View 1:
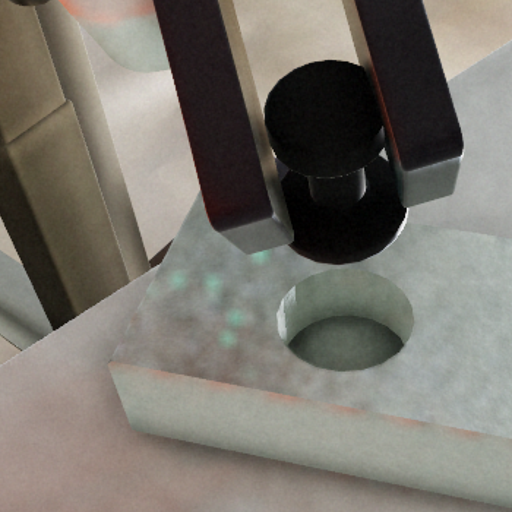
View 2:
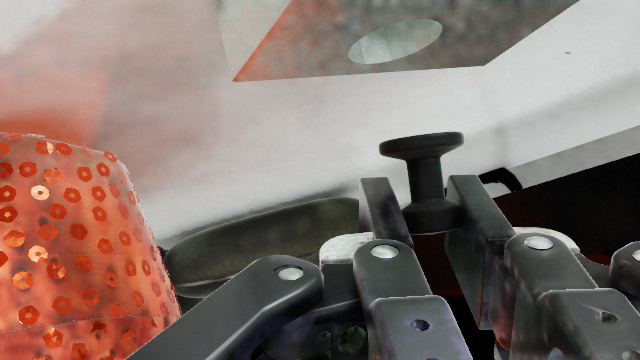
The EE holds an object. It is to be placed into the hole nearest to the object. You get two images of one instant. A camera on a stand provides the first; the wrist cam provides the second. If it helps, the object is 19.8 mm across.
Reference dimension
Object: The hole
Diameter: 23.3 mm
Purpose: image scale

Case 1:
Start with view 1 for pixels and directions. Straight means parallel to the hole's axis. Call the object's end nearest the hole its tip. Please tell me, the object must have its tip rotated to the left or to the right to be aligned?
To the left.

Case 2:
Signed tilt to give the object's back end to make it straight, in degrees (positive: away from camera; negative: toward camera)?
+11°

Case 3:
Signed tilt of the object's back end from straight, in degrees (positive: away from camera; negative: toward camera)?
-11°

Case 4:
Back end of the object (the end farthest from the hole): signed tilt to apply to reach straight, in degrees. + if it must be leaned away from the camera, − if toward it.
11°
